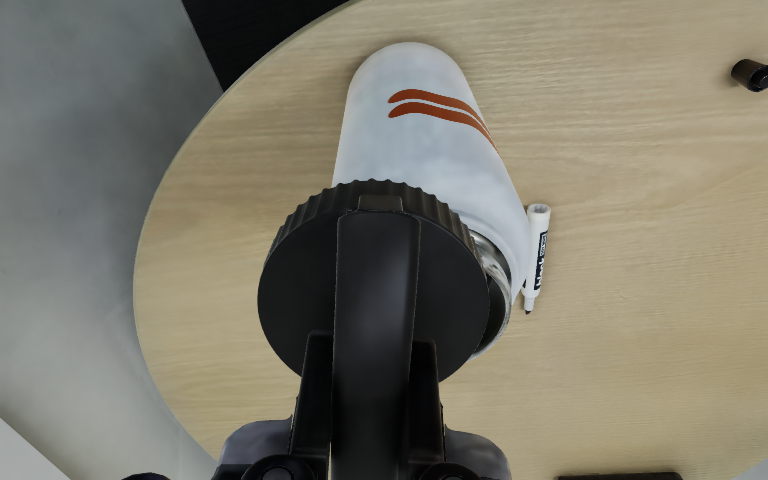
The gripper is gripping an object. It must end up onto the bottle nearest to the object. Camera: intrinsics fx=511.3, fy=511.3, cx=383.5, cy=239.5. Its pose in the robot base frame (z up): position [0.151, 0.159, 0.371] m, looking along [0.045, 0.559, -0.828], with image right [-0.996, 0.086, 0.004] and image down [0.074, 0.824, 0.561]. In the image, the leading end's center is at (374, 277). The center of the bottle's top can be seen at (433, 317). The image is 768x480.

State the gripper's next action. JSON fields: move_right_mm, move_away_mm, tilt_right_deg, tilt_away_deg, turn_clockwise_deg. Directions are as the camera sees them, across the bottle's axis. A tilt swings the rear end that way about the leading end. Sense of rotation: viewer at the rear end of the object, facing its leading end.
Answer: {"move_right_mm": 19.5, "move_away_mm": 27.8, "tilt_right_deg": 0, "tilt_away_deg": 8, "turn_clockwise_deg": 0}
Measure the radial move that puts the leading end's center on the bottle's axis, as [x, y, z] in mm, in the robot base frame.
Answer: [-19.0, 28.1, 0.0]
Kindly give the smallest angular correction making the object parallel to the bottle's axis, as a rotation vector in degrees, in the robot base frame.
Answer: [-8, 0, 0]
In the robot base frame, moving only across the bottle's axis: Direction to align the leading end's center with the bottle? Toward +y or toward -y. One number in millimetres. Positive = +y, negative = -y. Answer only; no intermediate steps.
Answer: +28.1
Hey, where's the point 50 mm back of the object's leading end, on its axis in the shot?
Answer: (369, 383)
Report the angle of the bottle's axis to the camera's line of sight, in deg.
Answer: 43 deg
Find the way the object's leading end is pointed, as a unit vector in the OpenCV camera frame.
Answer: [0.01, -0.44, 0.90]
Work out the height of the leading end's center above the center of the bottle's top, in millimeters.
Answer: 9.4 mm
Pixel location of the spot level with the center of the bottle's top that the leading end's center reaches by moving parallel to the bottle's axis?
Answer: (375, 260)
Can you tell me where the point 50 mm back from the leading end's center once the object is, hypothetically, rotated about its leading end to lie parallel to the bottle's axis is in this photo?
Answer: (372, 403)
